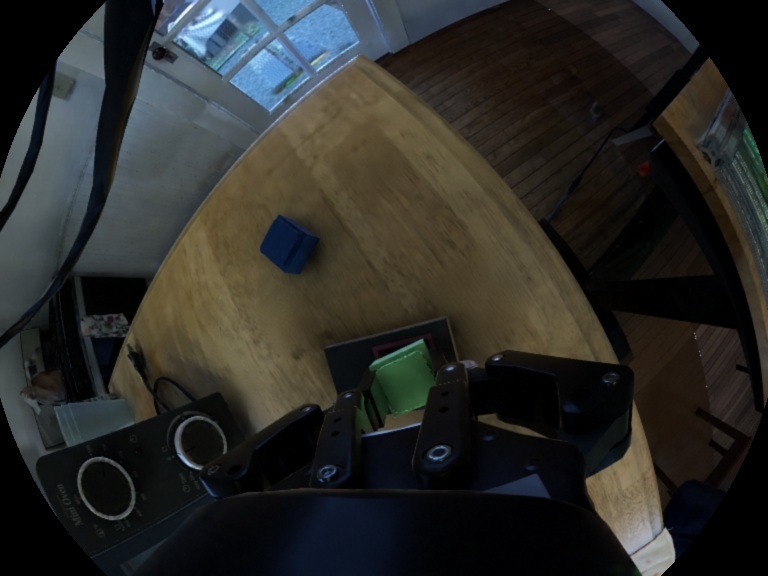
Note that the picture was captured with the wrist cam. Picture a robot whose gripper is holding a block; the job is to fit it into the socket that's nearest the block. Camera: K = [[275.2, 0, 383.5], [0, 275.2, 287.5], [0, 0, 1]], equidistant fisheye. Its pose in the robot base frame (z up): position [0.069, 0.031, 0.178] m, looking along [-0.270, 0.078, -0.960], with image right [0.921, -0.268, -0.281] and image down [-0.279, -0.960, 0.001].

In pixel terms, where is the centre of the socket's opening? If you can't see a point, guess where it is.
(408, 369)

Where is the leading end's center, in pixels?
(409, 373)

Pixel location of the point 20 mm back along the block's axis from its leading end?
(408, 381)

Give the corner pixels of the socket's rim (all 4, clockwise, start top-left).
(377, 350), (427, 338), (440, 388), (391, 397)

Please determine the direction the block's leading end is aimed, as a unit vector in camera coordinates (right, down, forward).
[0.14, 0.09, 0.99]

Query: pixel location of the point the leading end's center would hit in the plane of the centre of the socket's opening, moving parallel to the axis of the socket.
(411, 370)

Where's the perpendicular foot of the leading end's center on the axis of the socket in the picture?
(406, 372)

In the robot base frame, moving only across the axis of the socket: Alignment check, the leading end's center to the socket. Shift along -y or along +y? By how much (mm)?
+y, 0.9 mm

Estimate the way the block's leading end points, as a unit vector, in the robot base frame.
[-0.17, -0.05, -0.99]

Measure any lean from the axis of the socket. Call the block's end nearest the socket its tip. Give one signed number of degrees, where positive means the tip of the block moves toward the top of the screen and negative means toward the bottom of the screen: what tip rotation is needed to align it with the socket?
5

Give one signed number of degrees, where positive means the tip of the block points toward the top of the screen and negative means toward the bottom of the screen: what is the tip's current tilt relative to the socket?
-5

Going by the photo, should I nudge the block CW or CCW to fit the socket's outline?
Nudge it 11° CW.

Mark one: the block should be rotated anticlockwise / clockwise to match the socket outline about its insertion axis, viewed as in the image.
clockwise

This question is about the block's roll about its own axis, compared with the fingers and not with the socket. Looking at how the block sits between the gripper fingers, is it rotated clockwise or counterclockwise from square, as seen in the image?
Counterclockwise

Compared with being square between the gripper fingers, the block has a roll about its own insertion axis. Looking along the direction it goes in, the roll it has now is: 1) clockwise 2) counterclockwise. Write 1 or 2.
2

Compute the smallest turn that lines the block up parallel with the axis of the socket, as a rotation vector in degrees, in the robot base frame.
[3, -10, 0]

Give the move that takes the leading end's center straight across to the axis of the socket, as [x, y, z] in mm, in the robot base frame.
[-1.7, 0.9, 0.0]

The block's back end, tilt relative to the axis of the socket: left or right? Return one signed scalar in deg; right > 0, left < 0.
8

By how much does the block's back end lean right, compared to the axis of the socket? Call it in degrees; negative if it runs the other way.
8
